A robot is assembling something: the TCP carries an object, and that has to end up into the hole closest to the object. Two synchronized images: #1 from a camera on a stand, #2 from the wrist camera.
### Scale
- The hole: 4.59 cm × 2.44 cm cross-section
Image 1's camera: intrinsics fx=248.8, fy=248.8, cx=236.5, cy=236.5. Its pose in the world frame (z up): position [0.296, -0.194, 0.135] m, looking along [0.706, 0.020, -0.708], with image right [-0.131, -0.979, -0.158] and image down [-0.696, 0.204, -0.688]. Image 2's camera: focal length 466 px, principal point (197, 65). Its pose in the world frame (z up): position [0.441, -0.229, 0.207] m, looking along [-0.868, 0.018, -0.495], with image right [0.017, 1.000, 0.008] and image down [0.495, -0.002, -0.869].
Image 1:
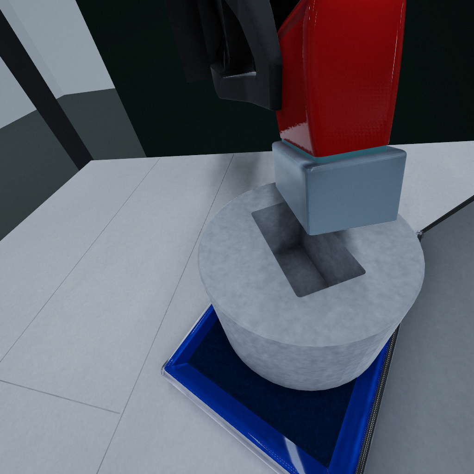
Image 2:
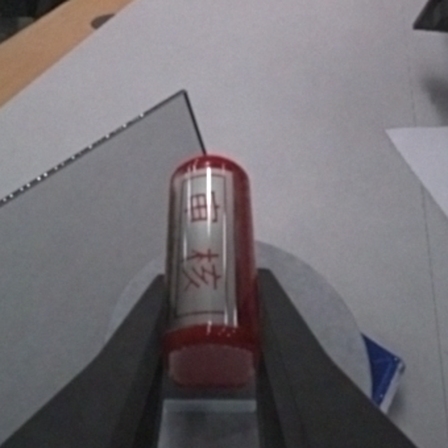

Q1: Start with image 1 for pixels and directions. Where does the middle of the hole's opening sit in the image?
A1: (299, 238)

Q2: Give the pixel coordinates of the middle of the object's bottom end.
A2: (322, 199)

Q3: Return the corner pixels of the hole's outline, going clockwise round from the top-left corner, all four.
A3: (250, 212), (301, 196), (367, 272), (297, 298)

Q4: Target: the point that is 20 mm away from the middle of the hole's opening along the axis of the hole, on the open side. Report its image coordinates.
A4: (301, 196)

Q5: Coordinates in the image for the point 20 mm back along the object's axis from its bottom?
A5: (322, 137)

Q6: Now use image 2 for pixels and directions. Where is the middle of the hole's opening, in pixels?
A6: (233, 342)

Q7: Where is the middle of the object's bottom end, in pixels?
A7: (209, 314)

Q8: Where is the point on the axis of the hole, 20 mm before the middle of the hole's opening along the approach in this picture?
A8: (236, 301)

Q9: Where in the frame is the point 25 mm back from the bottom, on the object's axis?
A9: (209, 283)

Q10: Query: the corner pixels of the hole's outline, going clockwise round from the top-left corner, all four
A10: (182, 282), (251, 271), (298, 419), (209, 438)

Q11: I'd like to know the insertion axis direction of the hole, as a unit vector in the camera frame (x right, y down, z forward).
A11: [-0.01, 0.87, 0.50]

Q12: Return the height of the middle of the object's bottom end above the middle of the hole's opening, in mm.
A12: 15.9 mm

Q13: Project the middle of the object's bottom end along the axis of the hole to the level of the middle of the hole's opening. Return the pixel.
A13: (208, 346)

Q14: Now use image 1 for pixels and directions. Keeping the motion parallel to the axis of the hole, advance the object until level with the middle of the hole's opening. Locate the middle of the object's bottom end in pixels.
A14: (318, 232)

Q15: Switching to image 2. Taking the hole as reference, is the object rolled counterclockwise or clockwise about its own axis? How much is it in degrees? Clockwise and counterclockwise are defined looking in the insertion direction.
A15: Clockwise, 11 deg

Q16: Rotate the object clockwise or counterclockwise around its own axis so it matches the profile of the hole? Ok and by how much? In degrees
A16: Counterclockwise, 11 deg

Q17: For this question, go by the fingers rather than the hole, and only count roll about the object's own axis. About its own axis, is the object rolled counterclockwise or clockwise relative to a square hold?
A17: Counterclockwise

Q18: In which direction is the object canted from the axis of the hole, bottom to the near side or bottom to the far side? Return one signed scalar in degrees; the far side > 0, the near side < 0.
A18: 17

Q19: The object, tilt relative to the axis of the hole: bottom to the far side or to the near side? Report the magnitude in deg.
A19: Far side, 17 deg

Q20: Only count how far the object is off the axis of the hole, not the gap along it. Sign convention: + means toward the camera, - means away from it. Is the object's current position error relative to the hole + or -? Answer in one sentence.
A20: The error is +.

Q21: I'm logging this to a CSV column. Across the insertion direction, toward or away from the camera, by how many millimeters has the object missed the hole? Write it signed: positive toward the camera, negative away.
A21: 1.9

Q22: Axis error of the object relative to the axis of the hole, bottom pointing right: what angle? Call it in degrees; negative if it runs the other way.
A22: -1

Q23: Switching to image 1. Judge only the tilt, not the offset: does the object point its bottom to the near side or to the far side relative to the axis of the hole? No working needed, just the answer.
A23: Near side

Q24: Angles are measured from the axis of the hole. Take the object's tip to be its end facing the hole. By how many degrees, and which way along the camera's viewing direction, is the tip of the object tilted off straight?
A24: 16° toward the camera

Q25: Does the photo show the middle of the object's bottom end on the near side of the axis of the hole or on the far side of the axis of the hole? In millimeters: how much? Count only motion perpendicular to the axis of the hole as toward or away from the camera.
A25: Far side, 3.8 mm

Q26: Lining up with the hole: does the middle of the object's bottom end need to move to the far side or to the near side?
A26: Near side

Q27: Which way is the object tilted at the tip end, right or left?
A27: Right

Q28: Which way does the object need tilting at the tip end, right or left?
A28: Left

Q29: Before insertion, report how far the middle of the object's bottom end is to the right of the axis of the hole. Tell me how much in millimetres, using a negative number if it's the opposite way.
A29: 6.9

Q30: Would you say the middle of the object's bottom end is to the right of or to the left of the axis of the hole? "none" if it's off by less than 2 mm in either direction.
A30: Right
